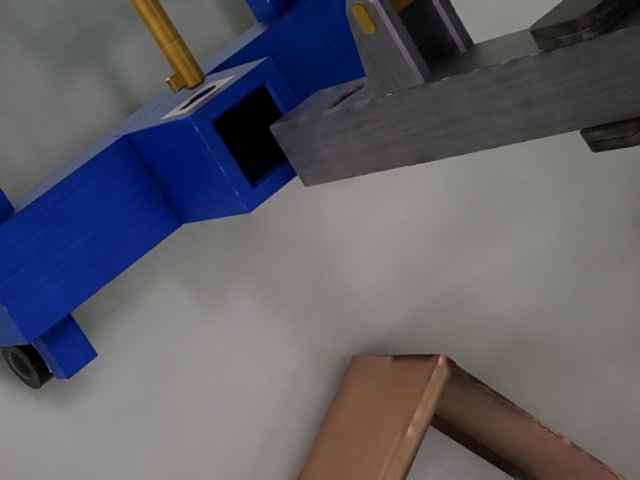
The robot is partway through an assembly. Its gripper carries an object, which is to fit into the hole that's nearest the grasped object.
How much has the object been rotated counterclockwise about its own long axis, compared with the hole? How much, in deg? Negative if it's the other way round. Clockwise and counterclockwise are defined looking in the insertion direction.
-1
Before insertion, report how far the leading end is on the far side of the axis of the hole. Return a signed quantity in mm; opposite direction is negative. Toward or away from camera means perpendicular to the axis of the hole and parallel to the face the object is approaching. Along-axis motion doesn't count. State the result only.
9.0
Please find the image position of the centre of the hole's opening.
(259, 134)
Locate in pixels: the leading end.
(310, 139)
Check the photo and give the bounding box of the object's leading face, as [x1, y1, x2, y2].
[267, 90, 353, 188]
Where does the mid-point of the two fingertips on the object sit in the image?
(583, 87)
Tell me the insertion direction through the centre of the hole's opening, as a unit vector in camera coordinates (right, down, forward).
[-0.52, 0.07, 0.85]
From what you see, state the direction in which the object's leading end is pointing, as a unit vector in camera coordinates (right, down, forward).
[-0.53, 0.09, 0.85]
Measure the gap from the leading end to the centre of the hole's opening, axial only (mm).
11.1
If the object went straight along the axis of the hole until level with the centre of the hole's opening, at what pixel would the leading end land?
(290, 143)
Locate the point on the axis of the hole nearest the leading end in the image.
(279, 129)
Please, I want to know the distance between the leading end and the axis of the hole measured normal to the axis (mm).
10.1
